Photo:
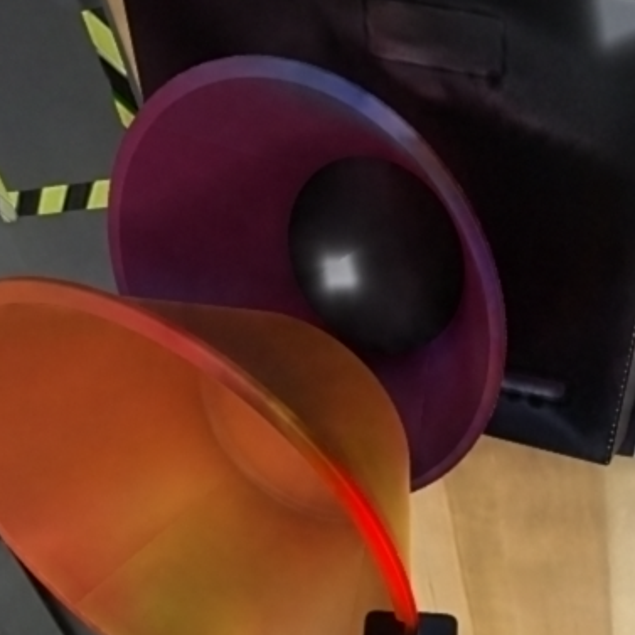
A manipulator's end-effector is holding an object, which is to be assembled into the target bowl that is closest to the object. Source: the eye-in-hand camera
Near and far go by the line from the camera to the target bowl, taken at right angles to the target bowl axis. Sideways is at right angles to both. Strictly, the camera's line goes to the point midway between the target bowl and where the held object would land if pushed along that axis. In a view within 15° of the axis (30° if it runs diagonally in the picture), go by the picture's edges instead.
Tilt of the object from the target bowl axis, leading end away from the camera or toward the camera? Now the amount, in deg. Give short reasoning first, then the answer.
Leading end at (304, 424)
50 mm back along its center line: (187, 542)
If it were straight, that would be at (195, 534)
The difference has a component of 11.7 px away from the camera
At about 2.68 px/mm, that's 11.7 / 2.68 = 4.4 mm
Its rear end leans asin(4.4 / 50) = 5° that way, so its leading end points toward the camera
Answer: toward, 5 deg
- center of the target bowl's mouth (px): (295, 319)
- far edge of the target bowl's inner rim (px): (198, 414)
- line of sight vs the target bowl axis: 38 deg
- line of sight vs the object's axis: 48 deg

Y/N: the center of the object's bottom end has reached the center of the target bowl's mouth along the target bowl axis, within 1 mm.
no
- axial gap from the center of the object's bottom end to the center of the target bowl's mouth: 22.7 mm
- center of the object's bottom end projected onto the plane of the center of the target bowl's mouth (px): (342, 386)
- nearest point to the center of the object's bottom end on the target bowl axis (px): (252, 353)
